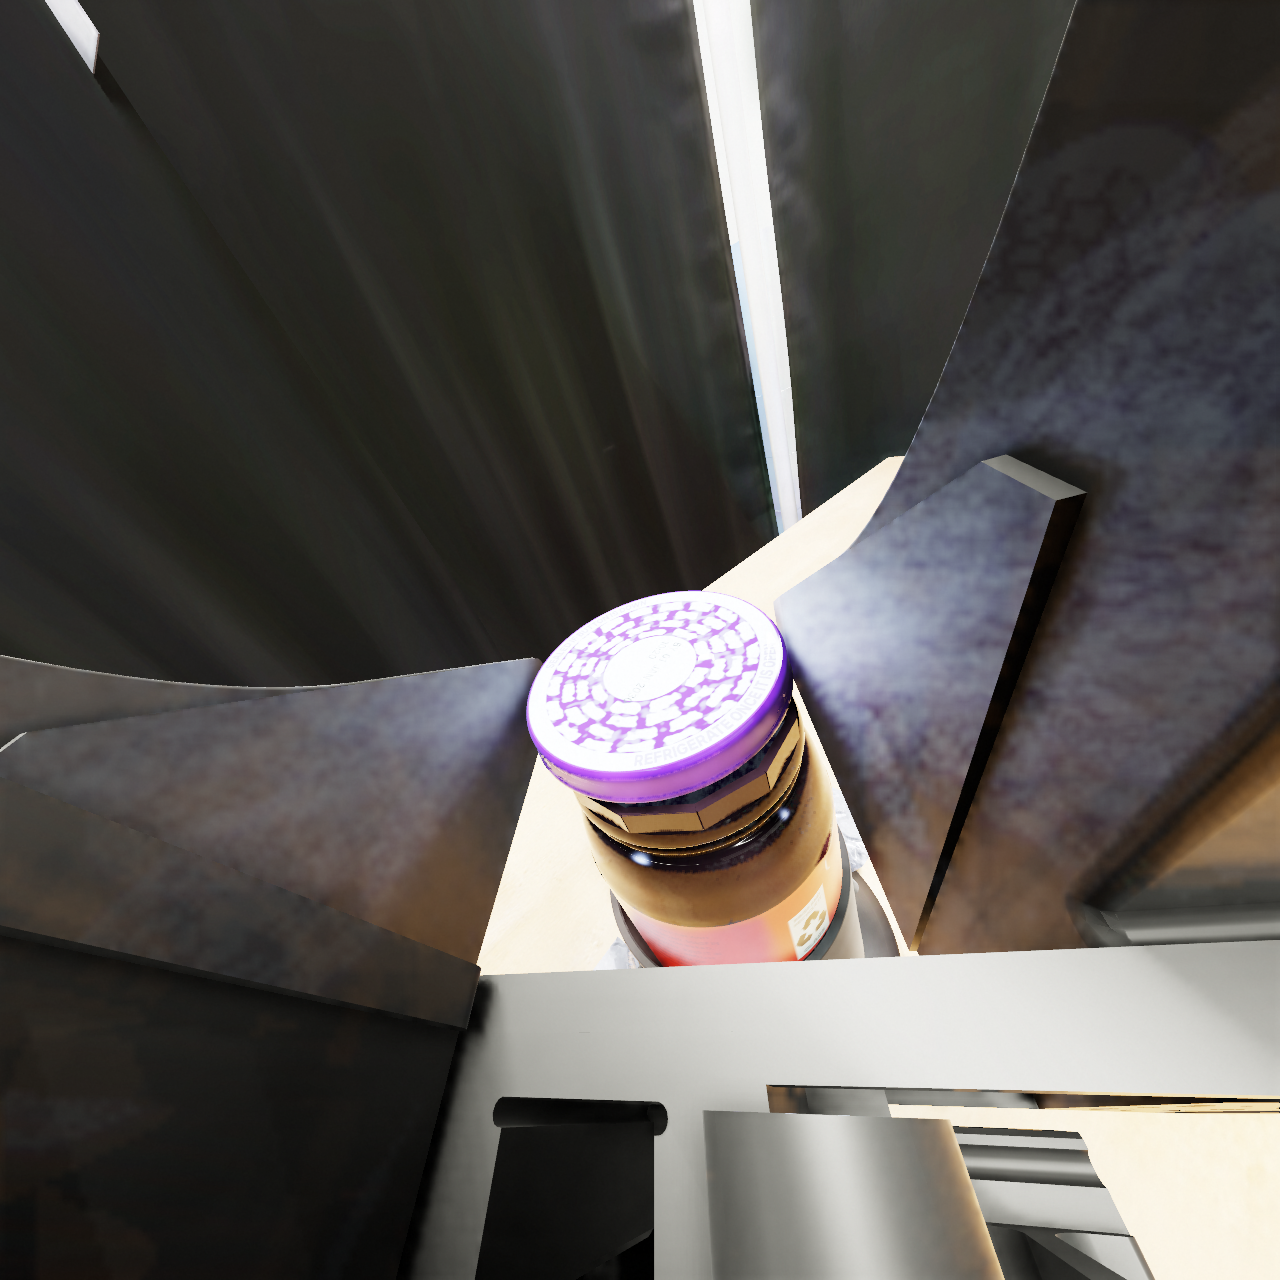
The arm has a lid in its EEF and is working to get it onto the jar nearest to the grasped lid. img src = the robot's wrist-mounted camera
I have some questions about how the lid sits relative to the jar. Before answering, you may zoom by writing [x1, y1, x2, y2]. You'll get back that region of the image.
[470, 460, 930, 920]
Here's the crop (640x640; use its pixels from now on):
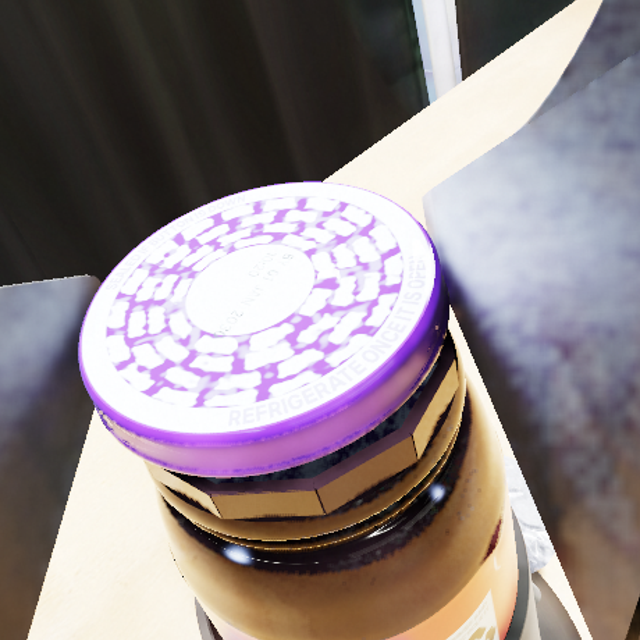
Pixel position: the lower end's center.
(259, 314)
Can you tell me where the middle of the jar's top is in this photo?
(278, 345)
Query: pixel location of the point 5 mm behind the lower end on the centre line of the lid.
(252, 295)
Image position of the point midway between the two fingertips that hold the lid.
(250, 258)
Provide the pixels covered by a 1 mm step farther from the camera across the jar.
3.7
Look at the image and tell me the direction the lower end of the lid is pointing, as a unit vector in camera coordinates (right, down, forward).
[0.30, 0.77, 0.56]
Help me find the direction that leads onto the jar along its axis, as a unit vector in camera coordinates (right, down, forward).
[0.30, 0.80, 0.52]
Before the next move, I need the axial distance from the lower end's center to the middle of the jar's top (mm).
4.0
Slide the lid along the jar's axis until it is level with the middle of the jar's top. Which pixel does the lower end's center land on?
(265, 330)
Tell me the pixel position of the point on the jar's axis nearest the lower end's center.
(272, 329)
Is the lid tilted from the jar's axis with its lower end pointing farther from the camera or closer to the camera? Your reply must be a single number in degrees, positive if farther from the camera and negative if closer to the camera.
3
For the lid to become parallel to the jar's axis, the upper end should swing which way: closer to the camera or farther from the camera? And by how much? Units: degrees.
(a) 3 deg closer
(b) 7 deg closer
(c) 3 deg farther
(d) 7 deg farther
c
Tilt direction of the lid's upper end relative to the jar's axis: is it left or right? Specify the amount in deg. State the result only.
0 deg
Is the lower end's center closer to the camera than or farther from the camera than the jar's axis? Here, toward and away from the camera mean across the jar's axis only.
Farther
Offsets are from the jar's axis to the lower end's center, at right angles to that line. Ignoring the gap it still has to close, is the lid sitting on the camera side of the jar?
No
